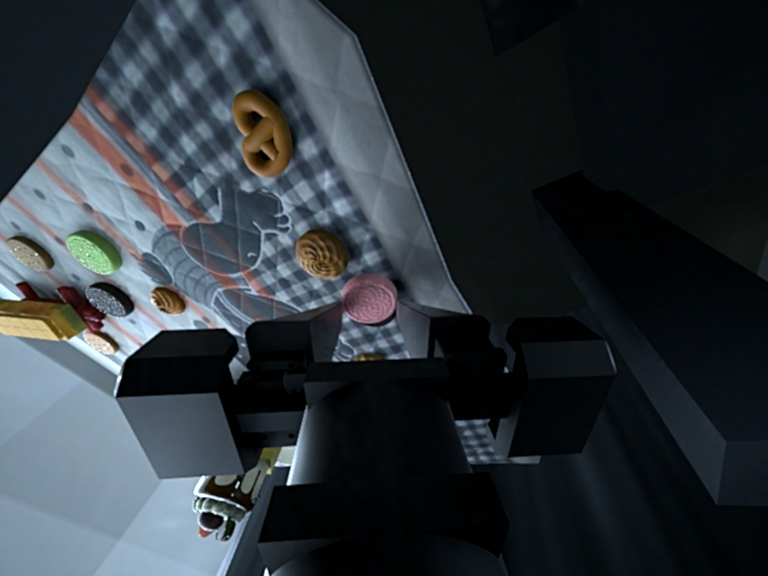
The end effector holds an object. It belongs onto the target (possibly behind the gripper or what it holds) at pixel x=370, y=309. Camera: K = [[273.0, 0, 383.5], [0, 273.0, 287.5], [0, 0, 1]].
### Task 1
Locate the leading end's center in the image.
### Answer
[369, 294]
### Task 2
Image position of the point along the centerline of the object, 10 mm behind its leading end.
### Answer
[369, 303]
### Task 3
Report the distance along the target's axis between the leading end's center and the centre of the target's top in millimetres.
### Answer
7.7 mm
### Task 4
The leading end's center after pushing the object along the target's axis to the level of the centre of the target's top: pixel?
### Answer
[371, 288]
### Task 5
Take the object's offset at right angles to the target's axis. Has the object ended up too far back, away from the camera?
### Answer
No
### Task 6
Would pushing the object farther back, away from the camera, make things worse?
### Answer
No
